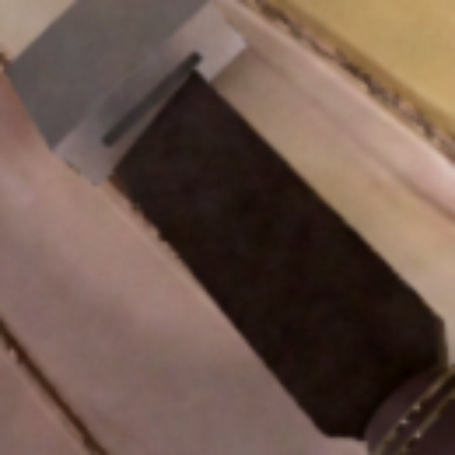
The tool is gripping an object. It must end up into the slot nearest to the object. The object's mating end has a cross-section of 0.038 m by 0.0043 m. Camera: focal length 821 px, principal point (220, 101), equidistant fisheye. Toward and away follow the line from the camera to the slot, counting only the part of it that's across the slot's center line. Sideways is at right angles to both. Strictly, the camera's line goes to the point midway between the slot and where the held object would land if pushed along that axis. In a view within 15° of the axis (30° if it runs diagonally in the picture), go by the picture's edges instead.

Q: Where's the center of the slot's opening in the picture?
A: (151, 99)

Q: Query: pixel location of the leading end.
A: (153, 119)

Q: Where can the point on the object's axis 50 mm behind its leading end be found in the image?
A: (242, 221)

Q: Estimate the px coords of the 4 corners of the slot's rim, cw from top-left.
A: (98, 141), (196, 48), (205, 58), (108, 150)

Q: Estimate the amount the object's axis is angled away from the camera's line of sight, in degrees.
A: 40.8 degrees

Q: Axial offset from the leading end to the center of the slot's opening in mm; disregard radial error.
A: 4.1 mm

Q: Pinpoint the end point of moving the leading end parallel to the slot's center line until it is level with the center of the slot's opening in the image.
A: (147, 112)

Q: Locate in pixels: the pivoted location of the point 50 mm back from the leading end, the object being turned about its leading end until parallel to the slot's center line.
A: (240, 224)

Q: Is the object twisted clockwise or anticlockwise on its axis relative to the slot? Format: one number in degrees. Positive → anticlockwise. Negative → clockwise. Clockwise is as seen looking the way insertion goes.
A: 8.8

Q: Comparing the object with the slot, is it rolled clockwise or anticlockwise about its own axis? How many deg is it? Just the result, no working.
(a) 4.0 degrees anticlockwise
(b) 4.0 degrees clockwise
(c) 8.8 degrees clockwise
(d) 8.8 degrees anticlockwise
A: d

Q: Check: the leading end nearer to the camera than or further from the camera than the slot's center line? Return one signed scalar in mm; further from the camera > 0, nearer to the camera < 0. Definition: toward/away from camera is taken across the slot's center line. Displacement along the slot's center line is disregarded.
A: 2.7

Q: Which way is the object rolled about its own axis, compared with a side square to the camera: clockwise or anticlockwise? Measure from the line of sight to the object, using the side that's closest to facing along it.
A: Anticlockwise
